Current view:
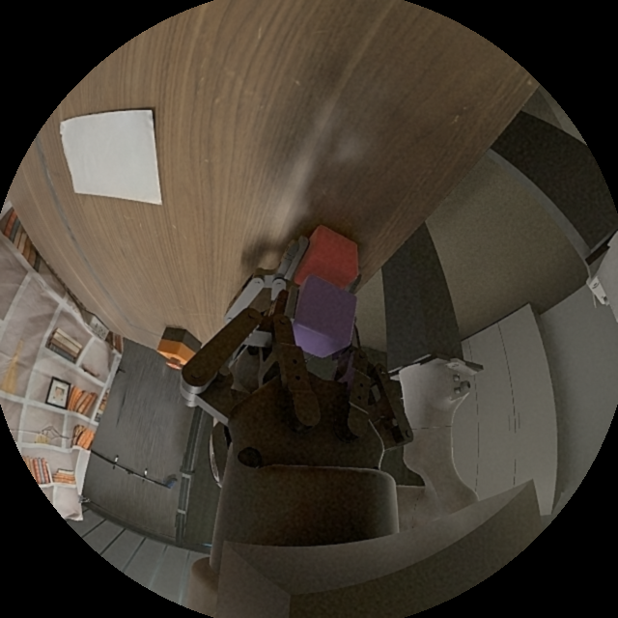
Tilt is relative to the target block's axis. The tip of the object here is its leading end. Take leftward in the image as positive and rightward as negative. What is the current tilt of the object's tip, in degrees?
-7°
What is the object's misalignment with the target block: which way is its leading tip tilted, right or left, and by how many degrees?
Right, 7 degrees
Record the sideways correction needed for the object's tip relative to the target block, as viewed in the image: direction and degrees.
Left, 7°
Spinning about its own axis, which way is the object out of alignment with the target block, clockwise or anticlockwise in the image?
It's out anticlockwise.
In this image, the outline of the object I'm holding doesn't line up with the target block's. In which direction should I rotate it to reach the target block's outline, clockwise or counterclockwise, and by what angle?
Clockwise, 3°.
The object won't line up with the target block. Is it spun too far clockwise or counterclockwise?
It's spun 3° too far counterclockwise.
